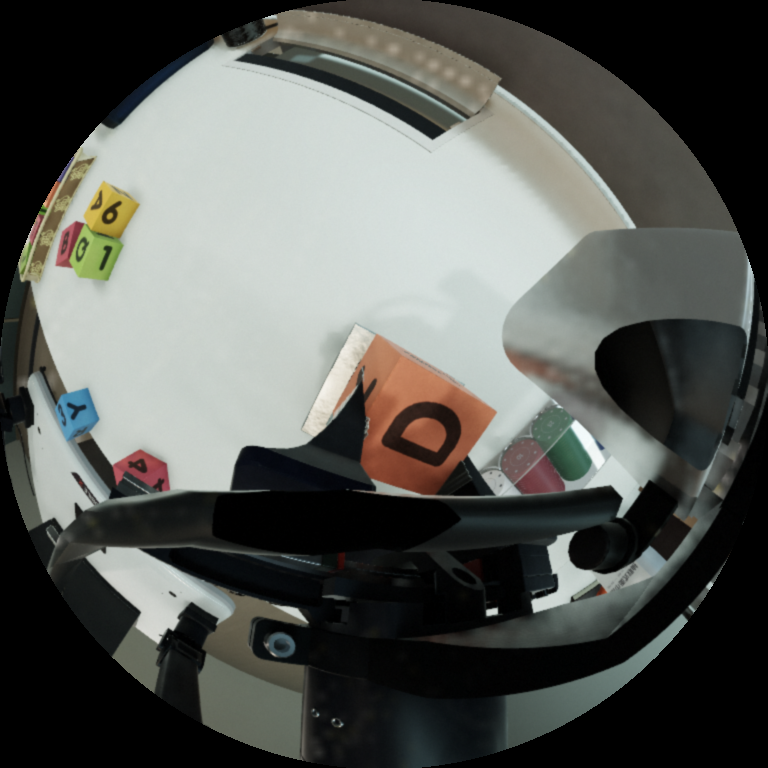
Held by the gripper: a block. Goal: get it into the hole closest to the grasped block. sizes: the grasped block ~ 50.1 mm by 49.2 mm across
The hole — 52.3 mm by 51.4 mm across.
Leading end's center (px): (392, 393)
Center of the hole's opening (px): (378, 411)
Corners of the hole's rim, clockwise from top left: (361, 357), (431, 396), (393, 459), (325, 425)
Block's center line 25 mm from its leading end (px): (404, 412)
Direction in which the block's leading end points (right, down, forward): [-0.19, -0.33, 0.92]
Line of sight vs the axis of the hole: 16 degrees
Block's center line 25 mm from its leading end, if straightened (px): (395, 404)
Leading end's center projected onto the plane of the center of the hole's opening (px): (390, 385)

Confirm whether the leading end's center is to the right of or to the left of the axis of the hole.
Right

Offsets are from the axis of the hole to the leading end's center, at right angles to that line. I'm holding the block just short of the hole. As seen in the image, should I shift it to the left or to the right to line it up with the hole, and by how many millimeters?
To the left, 8.1 mm

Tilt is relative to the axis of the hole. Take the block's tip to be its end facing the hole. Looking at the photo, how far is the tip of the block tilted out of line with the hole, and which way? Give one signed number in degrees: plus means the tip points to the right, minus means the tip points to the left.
-9°

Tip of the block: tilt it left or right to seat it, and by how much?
Right by 9°

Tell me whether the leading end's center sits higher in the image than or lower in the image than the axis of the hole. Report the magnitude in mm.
17.0 mm higher

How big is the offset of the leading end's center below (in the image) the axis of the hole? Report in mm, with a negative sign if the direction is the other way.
-17.0

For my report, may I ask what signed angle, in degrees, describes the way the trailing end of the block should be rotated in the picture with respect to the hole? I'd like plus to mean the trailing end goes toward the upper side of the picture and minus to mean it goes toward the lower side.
+9°
